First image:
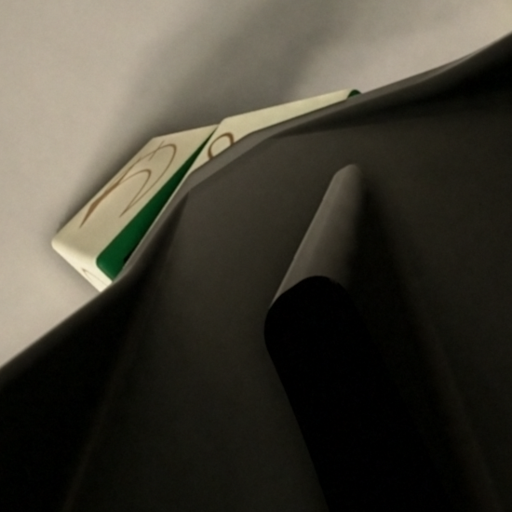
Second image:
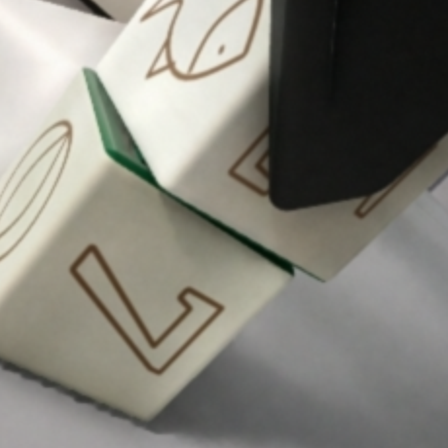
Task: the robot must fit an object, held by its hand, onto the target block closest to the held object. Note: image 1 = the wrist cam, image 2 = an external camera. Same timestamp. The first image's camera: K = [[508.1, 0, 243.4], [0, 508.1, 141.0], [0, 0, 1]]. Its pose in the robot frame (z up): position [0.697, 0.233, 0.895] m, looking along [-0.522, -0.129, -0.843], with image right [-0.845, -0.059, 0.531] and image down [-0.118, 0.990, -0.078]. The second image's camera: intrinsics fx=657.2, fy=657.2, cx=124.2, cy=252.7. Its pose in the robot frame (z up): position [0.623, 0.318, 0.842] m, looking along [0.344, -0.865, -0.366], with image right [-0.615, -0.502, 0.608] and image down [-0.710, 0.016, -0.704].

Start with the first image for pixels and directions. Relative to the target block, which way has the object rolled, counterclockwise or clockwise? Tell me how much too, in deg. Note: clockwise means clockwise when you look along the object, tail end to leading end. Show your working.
Across its leading end, its midline runs from (192, 330) to (284, 170)
Matched to the target block, that would run from (181, 321) to (292, 179)
So it's rolled about 9° counterclockwise
=> counterclockwise, 9°
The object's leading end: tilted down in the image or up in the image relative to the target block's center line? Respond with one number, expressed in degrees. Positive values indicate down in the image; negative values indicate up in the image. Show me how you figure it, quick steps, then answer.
Leading end at (241, 245)
10 mm back along its center line: (277, 251)
If it were straight, that would be at (277, 251)
The difference has a component of 0.2 px down in the image
At about 7.03 px/mm, that's 0.2 / 7.03 = 0.0 mm
Its tail end leans asin(0.0 / 10) = 0° that way
=> 0
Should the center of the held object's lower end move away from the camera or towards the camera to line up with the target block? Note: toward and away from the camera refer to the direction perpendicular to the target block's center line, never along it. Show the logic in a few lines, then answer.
The first image: leading end at (241, 245), target block at (224, 252)
The second image: leading end at (204, 176), target block at (185, 161)
Let g be the gap along the axis, d the offset away from the first image's camera, and s the offset downward in the first image
s ≈ -1.6 mm
In the first image it looks 2.5 mm out along the axis: 0.51 g + 0.86 d + 0.02 s = 2.5
In the second image it looks 0.2 mm out along the axis: 0.98 g - 0.11 d - 0.18 s = 0.2
Solving: g = 0.2 mm, d = 2.8 mm
=> towards
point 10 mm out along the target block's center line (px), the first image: (259, 259)
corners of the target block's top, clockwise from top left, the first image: (223, 119), (326, 243), (224, 390), (89, 262)
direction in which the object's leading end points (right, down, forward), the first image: [-0.53, 0.08, 0.85]
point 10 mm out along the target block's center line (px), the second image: (236, 100)
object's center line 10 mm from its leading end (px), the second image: (257, 116)
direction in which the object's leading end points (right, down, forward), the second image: [-0.61, 0.71, 0.37]
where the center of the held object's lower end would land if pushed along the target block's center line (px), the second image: (203, 177)
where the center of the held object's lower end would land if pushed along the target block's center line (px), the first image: (240, 244)
